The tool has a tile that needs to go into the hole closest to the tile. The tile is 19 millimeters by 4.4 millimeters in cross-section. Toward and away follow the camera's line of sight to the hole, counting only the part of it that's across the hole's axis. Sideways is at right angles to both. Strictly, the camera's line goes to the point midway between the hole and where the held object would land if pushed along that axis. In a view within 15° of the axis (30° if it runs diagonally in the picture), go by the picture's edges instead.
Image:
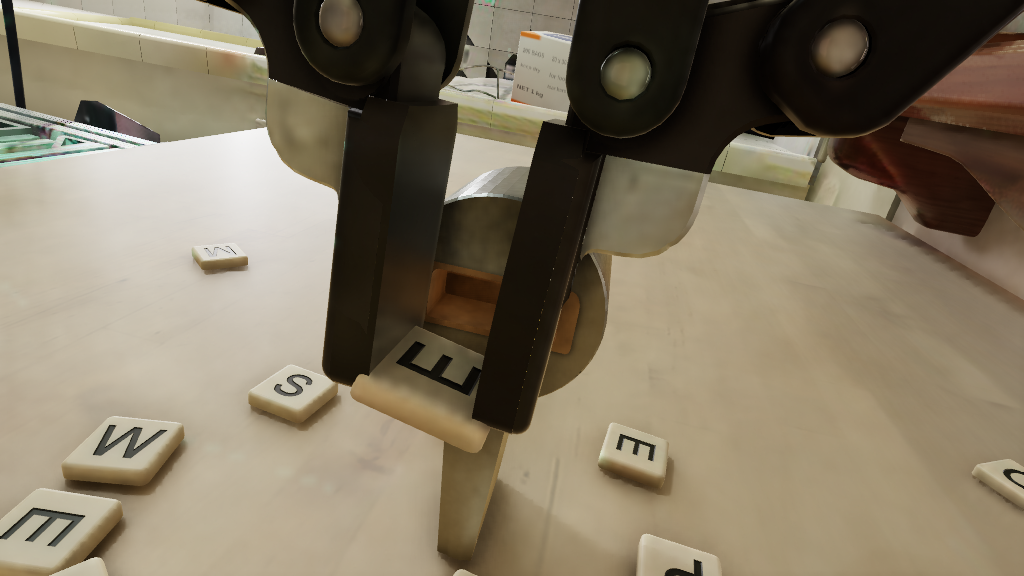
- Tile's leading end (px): [456, 354]
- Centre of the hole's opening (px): [492, 306]
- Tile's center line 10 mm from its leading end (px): [437, 382]
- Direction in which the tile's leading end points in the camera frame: [0.18, -0.29, 0.94]
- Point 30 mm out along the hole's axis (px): [441, 396]
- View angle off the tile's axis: 29°
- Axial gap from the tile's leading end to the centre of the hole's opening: 13.8 mm
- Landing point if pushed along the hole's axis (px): [478, 318]
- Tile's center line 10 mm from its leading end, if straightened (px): [437, 387]
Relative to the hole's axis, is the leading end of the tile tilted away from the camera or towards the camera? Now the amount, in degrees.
4° away
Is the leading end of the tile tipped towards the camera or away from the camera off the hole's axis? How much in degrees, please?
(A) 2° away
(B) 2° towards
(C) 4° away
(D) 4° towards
C
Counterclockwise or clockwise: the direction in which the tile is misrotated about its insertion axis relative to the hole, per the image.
clockwise
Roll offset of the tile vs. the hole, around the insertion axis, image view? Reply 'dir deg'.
cw 12
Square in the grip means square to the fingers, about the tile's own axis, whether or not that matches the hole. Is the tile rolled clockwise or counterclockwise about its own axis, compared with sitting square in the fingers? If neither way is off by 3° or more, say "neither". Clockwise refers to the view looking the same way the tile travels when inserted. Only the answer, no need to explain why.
Clockwise
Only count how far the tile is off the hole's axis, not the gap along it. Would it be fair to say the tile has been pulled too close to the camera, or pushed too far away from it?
pushed
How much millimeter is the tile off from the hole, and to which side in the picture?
1.2 mm to the left
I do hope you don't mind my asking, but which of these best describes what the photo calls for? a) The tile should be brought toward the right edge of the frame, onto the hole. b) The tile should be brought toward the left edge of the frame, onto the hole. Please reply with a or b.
a
